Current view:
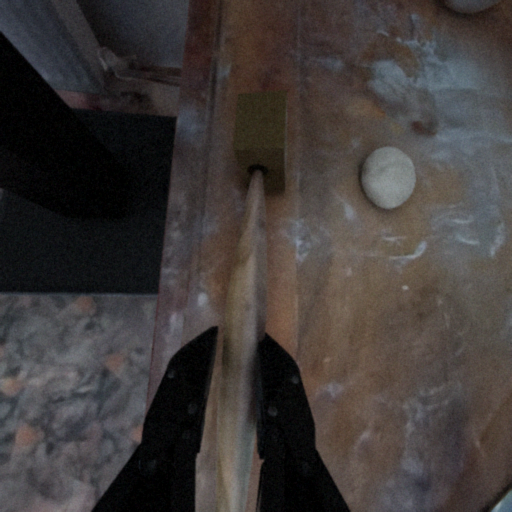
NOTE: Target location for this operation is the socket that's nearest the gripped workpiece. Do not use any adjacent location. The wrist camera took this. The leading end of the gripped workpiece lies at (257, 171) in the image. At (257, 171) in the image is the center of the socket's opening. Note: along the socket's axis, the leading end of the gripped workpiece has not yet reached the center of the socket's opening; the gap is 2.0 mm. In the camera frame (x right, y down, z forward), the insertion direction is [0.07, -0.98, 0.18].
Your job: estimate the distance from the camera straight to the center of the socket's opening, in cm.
21.4 cm
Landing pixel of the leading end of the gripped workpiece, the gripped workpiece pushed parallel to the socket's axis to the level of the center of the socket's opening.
(257, 169)
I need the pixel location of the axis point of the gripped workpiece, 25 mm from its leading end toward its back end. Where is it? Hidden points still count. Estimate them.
(255, 195)
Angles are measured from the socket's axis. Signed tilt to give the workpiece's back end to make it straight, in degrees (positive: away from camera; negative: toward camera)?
+3°
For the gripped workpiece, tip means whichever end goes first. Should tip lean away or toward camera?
toward
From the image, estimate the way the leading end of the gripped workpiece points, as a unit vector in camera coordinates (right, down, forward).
[0.07, -0.97, 0.23]
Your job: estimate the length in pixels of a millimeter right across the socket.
1.0
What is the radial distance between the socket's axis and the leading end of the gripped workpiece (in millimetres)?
3
